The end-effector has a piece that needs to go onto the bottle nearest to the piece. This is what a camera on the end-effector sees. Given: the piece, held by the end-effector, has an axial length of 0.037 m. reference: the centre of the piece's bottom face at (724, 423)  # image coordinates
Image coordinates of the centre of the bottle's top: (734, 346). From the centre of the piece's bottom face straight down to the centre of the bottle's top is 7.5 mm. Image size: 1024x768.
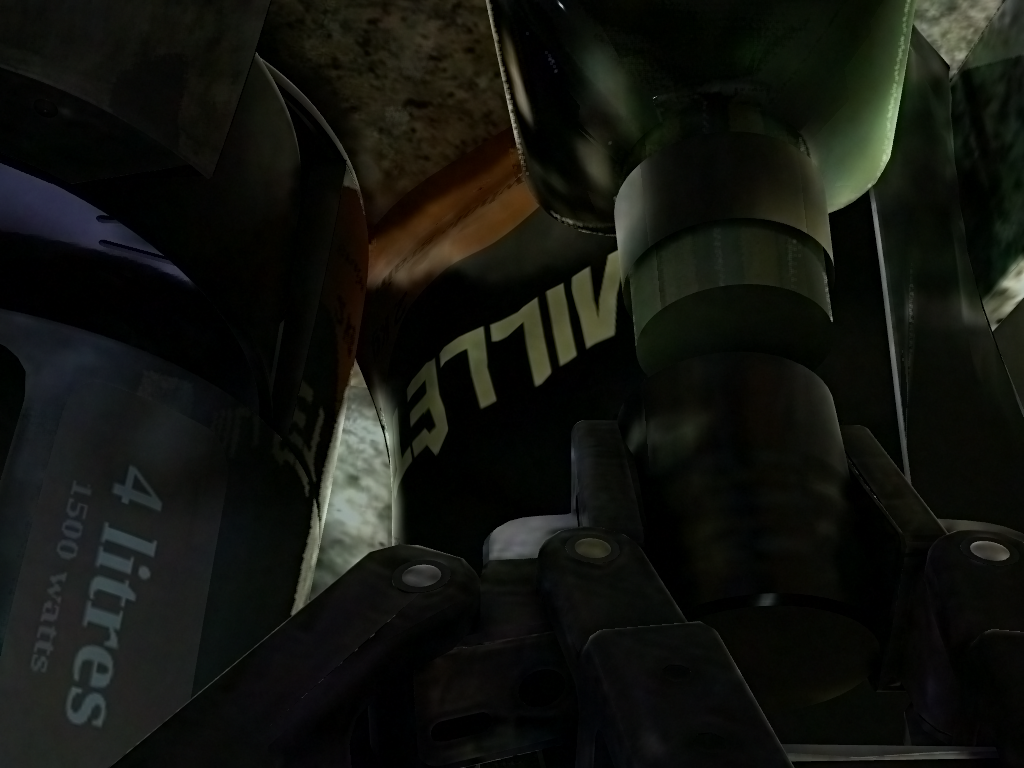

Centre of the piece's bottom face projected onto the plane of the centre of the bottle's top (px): (720, 380)
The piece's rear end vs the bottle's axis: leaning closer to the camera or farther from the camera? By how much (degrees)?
5° closer
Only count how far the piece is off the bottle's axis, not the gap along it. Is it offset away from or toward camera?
Away
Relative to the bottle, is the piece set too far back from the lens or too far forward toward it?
Too far back from the lens, 8.1 mm.
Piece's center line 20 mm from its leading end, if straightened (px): (736, 550)
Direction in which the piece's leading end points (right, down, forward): [0.01, -0.76, 0.65]
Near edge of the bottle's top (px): (728, 284)
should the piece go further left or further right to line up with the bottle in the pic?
further right
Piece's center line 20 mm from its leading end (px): (741, 542)
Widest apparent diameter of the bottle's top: 198 px
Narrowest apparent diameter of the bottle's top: 114 px
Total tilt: 6°
